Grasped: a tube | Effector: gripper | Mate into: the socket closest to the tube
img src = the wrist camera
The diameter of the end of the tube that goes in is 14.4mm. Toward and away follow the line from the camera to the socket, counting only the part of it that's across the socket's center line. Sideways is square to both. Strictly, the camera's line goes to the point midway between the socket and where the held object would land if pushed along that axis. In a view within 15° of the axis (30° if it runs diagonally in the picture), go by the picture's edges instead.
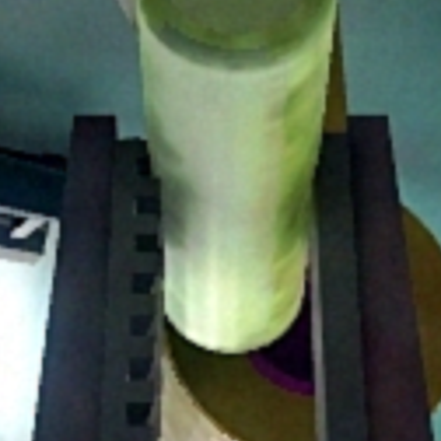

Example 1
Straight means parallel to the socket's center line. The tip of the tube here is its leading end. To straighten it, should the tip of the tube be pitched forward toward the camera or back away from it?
The tip should be pitched back away from the camera.

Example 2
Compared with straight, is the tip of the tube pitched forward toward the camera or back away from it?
The tip is pitched forward toward the camera.

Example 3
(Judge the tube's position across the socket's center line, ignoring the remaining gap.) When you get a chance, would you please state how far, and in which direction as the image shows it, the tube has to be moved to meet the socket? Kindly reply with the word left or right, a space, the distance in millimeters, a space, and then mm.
right 8.9 mm

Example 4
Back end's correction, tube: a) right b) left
a

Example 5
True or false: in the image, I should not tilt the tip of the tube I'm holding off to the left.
False

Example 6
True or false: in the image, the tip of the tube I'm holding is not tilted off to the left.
True
